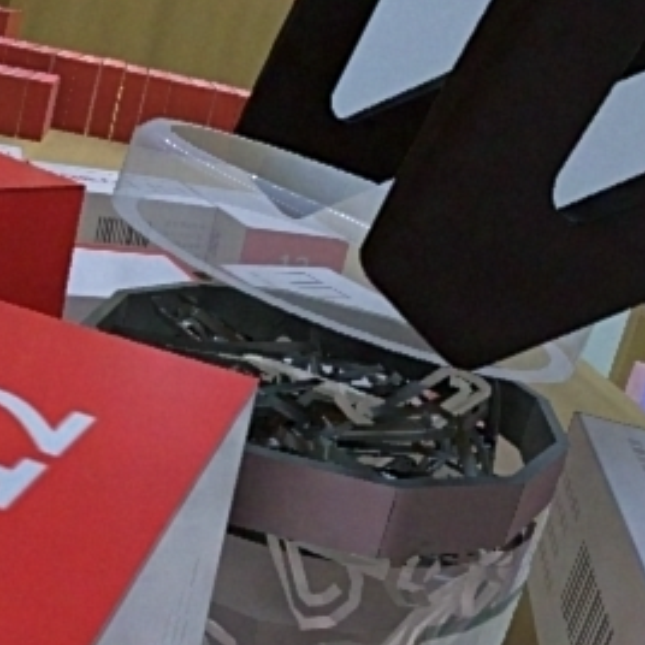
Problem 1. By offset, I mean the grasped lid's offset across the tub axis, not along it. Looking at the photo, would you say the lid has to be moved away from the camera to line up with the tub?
No
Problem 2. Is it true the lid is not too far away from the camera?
No
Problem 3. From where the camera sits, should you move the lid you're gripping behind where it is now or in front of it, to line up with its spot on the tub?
In front
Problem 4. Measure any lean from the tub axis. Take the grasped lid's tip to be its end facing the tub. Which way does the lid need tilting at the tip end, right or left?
Right
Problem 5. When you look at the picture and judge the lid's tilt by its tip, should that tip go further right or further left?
The tip should go further right.
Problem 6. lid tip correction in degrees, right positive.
6.2
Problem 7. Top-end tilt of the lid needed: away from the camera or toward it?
The top end needs tilting 3.2° toward the camera.
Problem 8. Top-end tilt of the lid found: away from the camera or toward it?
The top end is tilted 3.2° away from the camera.
